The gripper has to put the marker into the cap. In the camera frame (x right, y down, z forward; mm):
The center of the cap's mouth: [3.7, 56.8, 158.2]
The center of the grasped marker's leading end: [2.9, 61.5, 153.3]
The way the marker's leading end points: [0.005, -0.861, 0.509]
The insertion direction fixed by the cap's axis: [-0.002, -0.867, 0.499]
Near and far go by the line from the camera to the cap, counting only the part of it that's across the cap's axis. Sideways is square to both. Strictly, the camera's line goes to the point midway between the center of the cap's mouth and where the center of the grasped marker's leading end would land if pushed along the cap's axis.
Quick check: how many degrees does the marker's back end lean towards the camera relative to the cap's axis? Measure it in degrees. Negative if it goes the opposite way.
1
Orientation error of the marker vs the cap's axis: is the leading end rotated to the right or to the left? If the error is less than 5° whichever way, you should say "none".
none
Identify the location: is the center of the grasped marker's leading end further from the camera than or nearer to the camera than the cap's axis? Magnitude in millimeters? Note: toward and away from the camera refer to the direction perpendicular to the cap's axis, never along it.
Nearer, 1.9 mm
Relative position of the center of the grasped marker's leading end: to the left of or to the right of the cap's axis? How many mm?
Left, 0.8 mm
